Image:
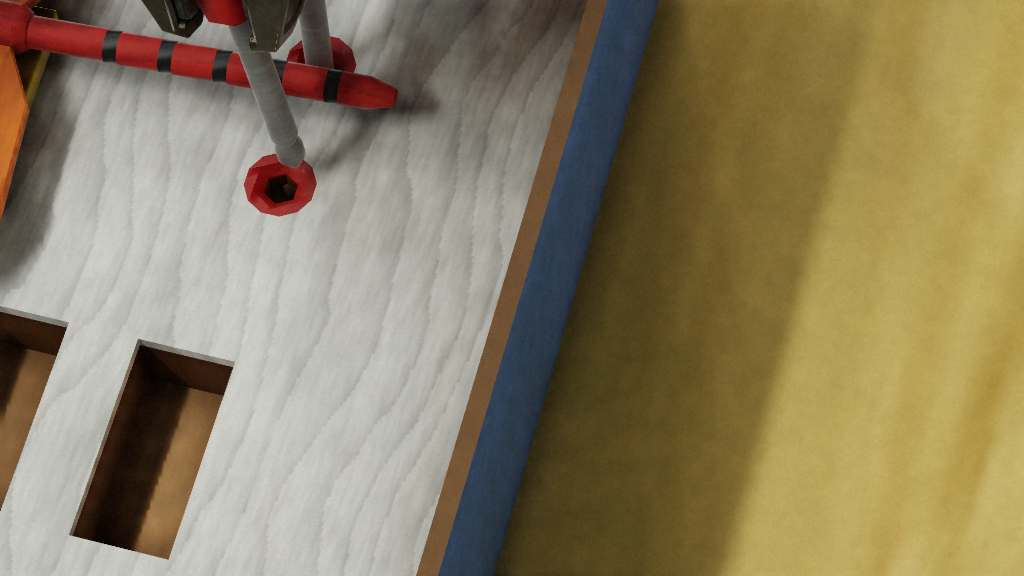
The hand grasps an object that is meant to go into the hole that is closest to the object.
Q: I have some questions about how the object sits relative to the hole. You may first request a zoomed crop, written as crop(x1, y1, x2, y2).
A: crop(190, 50, 380, 240)
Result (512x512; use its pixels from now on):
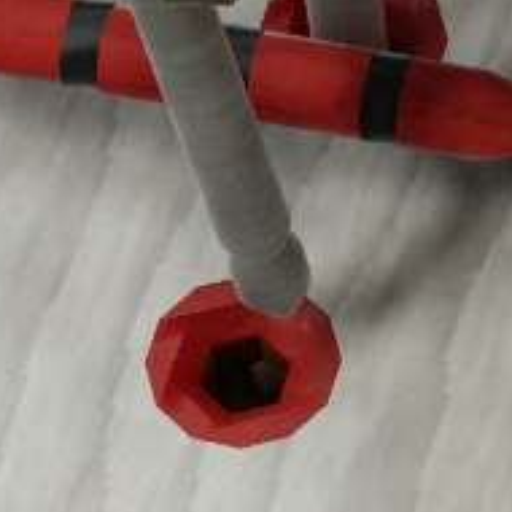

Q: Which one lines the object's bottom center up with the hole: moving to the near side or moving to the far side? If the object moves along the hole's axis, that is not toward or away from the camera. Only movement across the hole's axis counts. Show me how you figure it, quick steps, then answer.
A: Bottom at (283, 307), hole at (242, 361)
Gap along the axis ≈ 3.3 mm
Pushed straight in, it lands at (288, 337)
Its miss has a component of 16.2 px to the far side
Scale that way ≈ 16.78 px/mm
Offset = 16.2 / 16.78 = 1.0 mm
Answer: near side

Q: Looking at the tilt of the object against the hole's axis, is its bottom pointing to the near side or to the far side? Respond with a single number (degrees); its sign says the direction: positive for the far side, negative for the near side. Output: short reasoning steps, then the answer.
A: Bottom at (283, 307)
20 mm back along its center line: (204, 93)
If it were straight, that would be at (252, 115)
The difference has a component of 31.3 px to the far side
At about 17.32 px/mm, that's 31.3 / 17.32 = 1.8 mm
Its back end leans asin(1.8 / 20) = 5° that way, so its bottom points to the near side
Answer: -5

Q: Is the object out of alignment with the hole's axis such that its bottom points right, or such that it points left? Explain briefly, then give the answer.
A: Bottom at (283, 307)
20 mm back along its center line: (204, 93)
If it were straight, that would be at (252, 115)
The difference has a component of 43.3 px left
At about 20.06 px/mm, that's 43.3 / 20.06 = 2.2 mm
Its back end leans asin(2.2 / 20) = 6° that way, so its bottom points right
Answer: right

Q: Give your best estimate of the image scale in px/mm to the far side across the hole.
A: 16.8

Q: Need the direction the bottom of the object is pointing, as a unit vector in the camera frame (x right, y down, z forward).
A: [0.14, 0.50, 0.85]

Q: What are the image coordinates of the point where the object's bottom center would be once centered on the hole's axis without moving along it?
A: (237, 331)

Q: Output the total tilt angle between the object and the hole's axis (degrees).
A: 8
